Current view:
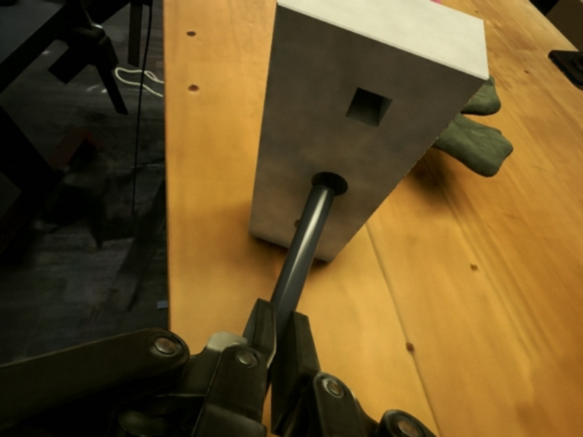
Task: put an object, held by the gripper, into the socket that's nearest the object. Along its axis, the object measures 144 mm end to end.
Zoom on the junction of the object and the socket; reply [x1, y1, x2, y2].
[260, 140, 380, 260]
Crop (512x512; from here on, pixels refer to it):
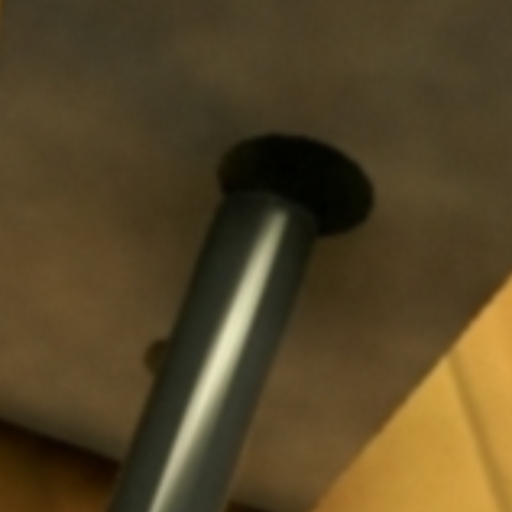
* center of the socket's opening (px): (294, 188)
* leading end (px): (272, 208)
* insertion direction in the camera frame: [0.28, -0.82, 0.51]
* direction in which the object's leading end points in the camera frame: [0.33, -0.90, 0.28]
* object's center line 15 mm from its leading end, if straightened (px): (239, 321)
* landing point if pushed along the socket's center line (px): (278, 187)
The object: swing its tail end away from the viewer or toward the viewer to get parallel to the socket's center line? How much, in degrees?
14° toward
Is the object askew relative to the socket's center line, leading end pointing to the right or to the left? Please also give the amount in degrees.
3° right
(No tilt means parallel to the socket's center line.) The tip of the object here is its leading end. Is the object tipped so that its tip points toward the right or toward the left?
Its tip points toward the right.
